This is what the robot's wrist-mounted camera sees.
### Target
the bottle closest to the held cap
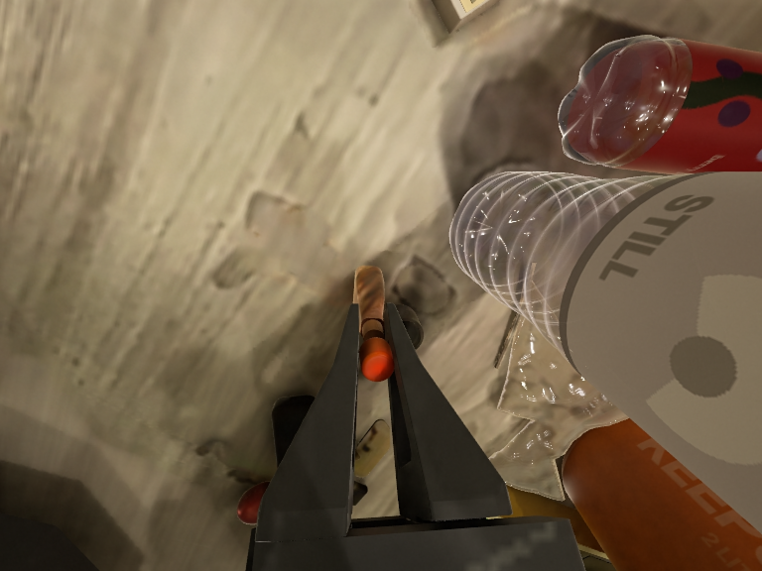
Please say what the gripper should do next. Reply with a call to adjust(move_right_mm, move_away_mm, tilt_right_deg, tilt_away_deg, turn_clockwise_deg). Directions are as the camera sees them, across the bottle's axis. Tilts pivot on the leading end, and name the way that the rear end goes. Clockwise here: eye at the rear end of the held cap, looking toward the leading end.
adjust(0.4, 1.8, -1, 6, 0)
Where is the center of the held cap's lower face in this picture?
(374, 351)
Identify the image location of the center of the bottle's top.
(374, 339)
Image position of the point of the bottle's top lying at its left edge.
(363, 340)
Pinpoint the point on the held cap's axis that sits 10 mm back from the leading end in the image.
(377, 363)
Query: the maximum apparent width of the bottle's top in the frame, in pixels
22
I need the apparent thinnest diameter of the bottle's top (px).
19
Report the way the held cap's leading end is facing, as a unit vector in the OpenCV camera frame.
[-0.10, -0.24, 0.96]
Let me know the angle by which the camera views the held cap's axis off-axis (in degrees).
27
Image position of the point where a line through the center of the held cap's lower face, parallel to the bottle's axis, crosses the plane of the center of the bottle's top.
(372, 335)
